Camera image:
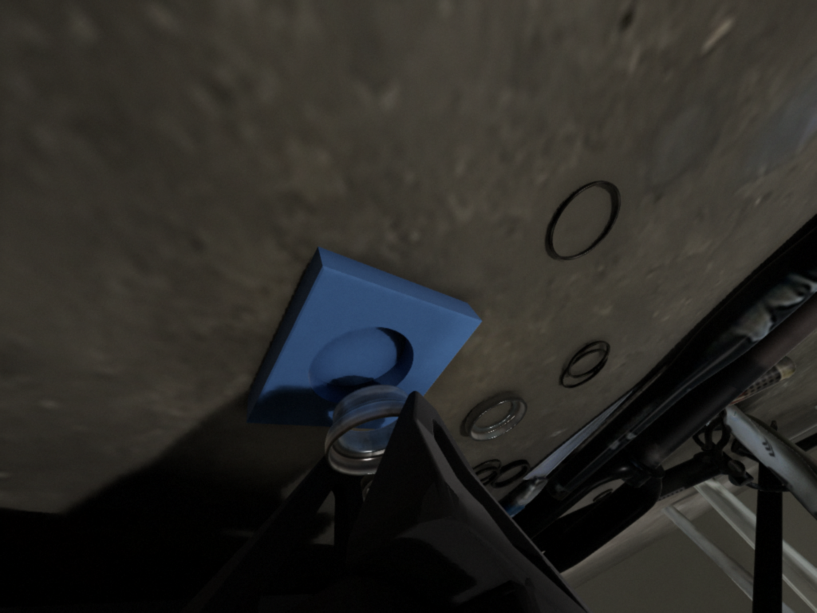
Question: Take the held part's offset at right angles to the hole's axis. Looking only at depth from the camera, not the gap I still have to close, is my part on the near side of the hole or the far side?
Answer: It's on the far side.
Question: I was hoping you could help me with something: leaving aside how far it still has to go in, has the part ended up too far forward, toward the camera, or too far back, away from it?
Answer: back
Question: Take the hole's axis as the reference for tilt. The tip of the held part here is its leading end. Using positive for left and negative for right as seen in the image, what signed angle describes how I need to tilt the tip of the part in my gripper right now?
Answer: 4°
